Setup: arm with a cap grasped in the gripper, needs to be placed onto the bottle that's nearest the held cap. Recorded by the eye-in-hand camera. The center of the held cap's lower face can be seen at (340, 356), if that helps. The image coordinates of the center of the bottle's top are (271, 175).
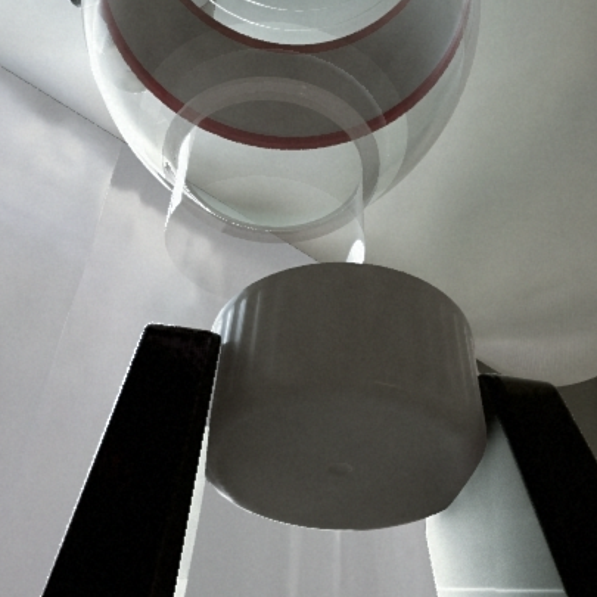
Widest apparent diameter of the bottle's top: 220 px
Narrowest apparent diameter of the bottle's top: 162 px
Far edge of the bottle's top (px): (273, 246)
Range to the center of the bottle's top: 8.6 cm
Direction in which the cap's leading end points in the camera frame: [0.03, -0.68, 0.73]
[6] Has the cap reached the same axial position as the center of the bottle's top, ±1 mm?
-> No
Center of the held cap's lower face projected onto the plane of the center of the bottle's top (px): (337, 177)
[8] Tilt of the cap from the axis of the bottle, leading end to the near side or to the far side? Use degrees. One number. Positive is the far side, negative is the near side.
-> 7
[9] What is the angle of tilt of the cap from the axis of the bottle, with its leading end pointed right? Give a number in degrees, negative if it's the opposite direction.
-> 1
